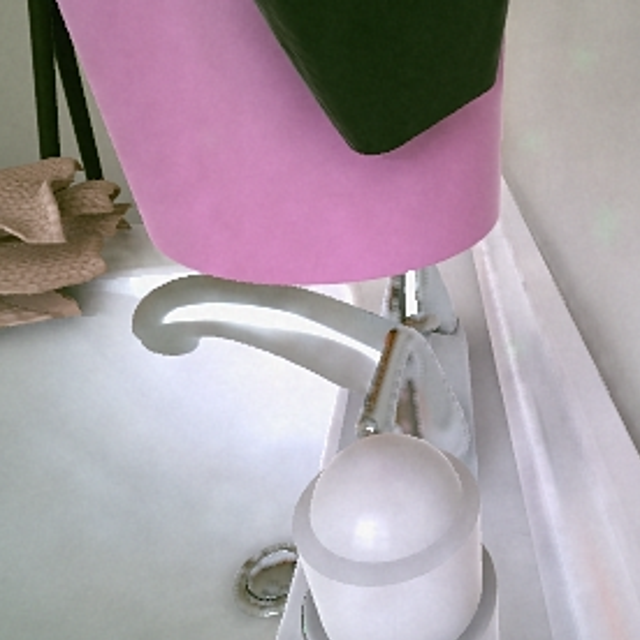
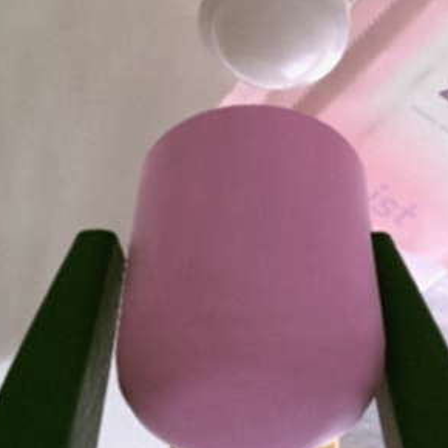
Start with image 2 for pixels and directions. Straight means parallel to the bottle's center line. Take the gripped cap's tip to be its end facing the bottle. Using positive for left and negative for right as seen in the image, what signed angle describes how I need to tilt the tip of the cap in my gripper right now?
-4°
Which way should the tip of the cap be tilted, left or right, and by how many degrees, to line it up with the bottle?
Right, 4 degrees
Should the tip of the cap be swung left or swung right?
It should be swung right.
